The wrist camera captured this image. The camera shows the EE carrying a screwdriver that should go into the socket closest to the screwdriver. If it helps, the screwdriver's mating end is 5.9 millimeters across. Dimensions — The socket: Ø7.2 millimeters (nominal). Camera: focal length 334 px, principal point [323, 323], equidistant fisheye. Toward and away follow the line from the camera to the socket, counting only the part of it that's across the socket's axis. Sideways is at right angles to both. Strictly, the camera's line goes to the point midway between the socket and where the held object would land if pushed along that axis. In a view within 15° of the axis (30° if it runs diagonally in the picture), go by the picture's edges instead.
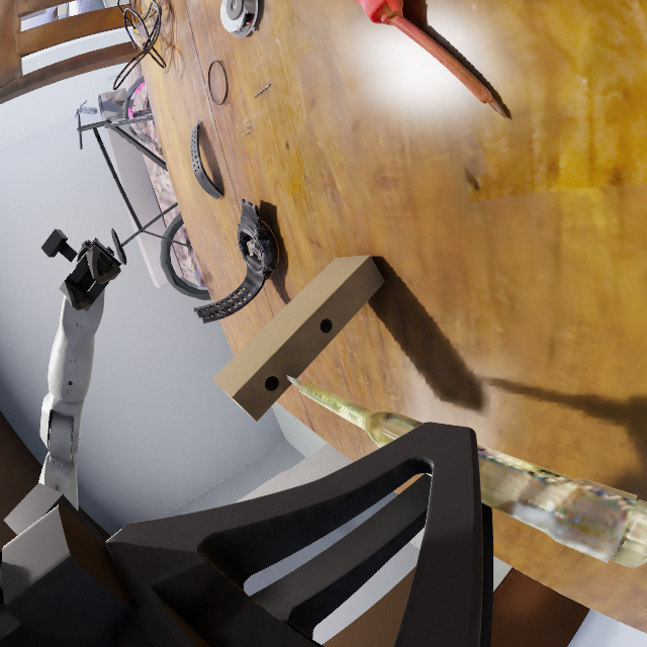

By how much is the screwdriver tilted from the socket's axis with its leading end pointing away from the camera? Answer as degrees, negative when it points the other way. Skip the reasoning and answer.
0

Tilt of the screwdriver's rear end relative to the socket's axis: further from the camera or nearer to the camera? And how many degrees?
0 degrees

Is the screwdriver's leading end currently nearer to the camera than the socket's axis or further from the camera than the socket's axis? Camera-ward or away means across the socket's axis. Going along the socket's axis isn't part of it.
Further

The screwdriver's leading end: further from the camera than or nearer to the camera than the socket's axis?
Further

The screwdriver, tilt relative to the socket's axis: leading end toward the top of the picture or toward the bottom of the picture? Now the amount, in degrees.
Up, 1 degree

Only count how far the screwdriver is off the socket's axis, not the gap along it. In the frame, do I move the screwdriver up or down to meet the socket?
down

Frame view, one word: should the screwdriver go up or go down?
down
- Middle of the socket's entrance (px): [271, 383]
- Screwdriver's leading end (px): [287, 377]
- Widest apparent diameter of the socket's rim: 15 px
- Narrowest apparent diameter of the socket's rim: 13 px
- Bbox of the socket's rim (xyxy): [264, 376, 278, 391]
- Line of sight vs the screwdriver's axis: 32 degrees
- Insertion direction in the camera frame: [-0.56, -0.10, 0.82]
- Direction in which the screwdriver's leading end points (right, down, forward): [-0.55, -0.11, 0.83]
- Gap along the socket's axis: 3 mm
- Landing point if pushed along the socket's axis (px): [284, 376]
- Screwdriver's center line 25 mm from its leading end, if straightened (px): [317, 392]
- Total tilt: 1 degree
